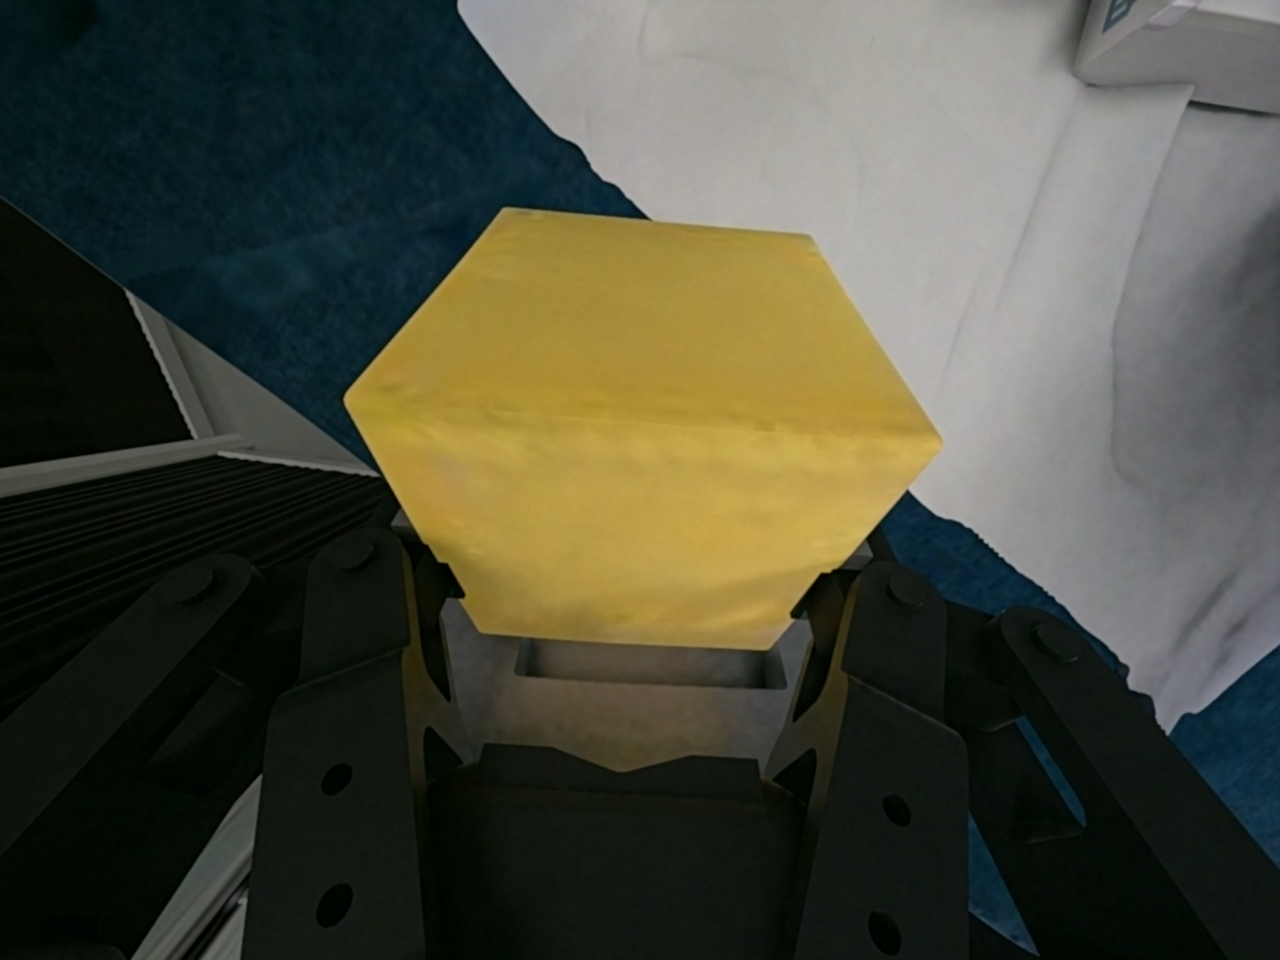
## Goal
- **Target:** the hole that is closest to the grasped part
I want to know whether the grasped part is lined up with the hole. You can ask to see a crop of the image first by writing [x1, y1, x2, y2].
[190, 150, 860, 820]
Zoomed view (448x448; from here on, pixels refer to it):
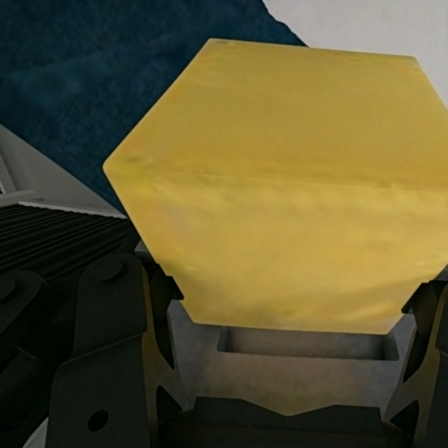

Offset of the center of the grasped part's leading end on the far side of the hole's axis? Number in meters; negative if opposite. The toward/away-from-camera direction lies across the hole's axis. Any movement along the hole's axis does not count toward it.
-0.0043

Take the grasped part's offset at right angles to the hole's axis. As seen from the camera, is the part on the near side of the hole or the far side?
near

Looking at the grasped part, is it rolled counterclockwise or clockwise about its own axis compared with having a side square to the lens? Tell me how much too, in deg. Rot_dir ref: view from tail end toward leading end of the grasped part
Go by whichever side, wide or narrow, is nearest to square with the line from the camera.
1 degree counterclockwise

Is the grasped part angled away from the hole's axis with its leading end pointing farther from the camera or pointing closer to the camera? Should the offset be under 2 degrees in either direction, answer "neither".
farther

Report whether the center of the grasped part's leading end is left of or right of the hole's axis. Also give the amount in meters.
0.0080 m left

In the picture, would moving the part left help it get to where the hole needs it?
No

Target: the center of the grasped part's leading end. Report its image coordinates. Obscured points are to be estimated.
[295, 251]

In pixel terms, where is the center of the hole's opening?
[309, 281]

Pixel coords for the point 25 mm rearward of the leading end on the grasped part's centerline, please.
[299, 212]

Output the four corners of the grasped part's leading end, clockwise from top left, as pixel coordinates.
[232, 191], [365, 201], [387, 338], [192, 325]

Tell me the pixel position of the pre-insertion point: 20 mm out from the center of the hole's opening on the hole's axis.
[313, 255]

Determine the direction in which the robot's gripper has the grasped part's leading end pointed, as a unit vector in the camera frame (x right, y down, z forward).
[-0.07, 0.66, 0.75]

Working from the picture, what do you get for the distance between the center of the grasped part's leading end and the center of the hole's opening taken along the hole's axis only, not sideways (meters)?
0.0261

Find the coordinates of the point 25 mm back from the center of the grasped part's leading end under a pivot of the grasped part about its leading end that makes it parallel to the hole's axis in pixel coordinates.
[299, 206]

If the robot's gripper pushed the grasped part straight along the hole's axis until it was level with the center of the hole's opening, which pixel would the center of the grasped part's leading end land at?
[292, 286]
